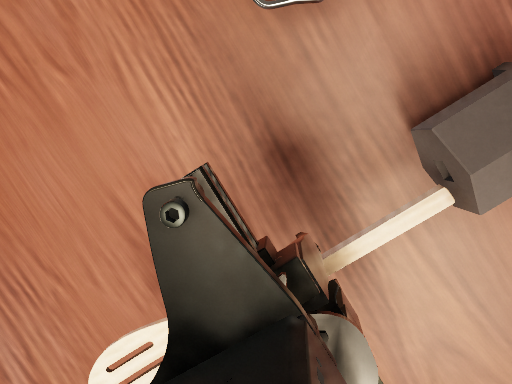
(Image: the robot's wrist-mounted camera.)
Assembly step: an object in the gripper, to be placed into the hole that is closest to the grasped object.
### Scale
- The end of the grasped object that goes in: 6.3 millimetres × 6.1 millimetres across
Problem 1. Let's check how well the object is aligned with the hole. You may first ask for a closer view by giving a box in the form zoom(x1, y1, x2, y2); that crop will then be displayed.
zoom(360, 90, 510, 240)
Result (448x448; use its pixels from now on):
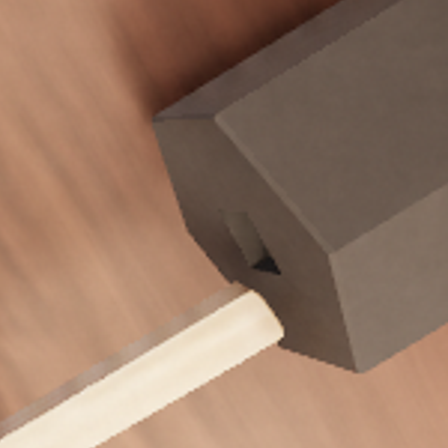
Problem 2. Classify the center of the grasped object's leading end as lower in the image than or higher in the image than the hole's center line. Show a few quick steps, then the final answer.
Leading end at (264, 305), hole at (249, 241)
Gap along the axis ≈ 2.8 mm
Pushed straight in, it lands at (286, 292)
Its miss has a component of 62.6 px down in the image
Scale that way ≈ 9.46 px/mm
Offset = 62.6 / 9.46 = 6.6 mm
Final answer: lower
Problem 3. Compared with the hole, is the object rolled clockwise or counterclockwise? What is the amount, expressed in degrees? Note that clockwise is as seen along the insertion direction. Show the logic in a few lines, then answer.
Across its leading end, its midline runs from (249, 281) to (278, 329)
Matched to the hole, that would run from (249, 281) to (278, 329)
So it's rolled about 0°
Final answer: 0°
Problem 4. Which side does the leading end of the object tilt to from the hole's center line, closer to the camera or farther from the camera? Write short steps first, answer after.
If it were straight, the object would be seen about 73° from end-on
It's seen about 80° from end-on
Its rear end leans 80 - 73 = 7° farther from the camera, so its leading end points closer to the camera
Final answer: closer
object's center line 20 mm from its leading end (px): (100, 403)
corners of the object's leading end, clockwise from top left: (240, 277), (258, 286), (288, 335), (269, 324)
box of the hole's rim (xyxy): [217, 209, 282, 275]
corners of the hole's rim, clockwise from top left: (217, 209), (246, 212), (282, 275), (251, 268)
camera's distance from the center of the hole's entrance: 16.3 cm
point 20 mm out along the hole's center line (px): (90, 338)
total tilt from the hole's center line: 6°
